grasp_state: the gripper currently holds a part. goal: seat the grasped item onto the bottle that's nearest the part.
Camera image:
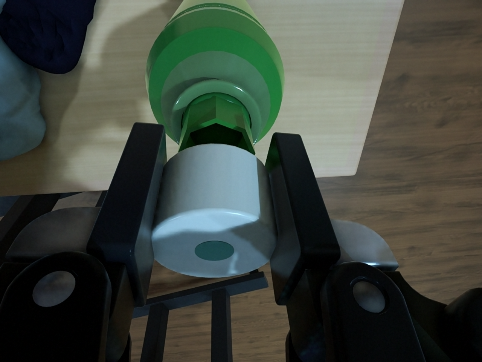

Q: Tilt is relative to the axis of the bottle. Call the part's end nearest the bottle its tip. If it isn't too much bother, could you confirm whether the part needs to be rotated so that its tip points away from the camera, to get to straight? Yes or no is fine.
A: Yes
